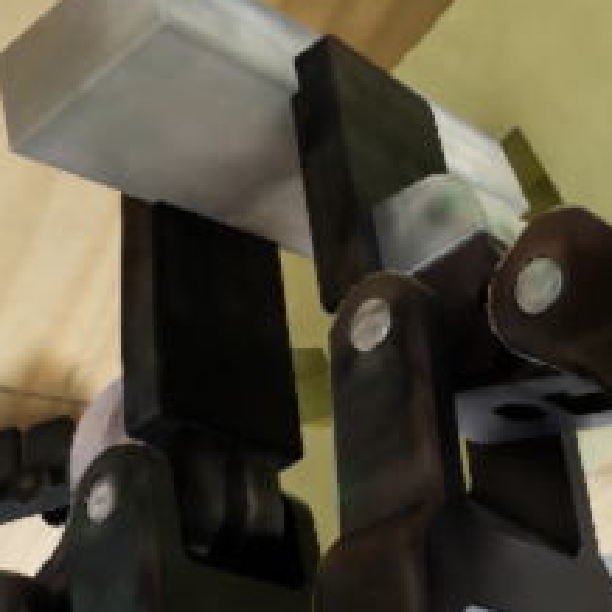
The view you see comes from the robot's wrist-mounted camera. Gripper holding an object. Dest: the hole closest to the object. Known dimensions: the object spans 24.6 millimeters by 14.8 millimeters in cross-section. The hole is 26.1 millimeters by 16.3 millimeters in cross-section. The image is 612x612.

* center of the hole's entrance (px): (493, 213)

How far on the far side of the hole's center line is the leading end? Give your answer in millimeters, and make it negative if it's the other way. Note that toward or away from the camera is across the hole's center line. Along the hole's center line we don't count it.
2.1

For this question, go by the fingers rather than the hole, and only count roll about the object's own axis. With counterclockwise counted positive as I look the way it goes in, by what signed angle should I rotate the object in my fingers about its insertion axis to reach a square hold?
-4°

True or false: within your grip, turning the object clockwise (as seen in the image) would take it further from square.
False
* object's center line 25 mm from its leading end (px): (355, 170)
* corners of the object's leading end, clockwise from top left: (381, 222), (497, 135), (532, 209), (410, 298)
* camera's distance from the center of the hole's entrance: 20.5 cm
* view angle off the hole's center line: 41°
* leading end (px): (454, 216)

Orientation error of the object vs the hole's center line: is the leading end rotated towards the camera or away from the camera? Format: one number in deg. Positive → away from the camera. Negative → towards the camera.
10

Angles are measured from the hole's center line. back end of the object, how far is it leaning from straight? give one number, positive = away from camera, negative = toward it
-10°
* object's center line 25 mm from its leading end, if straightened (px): (335, 235)
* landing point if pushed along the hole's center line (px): (482, 211)
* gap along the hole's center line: 6.8 mm

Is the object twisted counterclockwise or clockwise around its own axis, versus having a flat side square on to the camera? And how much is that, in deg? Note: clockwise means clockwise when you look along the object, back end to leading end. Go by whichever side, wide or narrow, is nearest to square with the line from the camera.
35° clockwise

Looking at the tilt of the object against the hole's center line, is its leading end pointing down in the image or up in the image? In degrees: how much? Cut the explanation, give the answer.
20° down

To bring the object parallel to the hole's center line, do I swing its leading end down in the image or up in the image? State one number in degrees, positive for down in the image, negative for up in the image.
-20
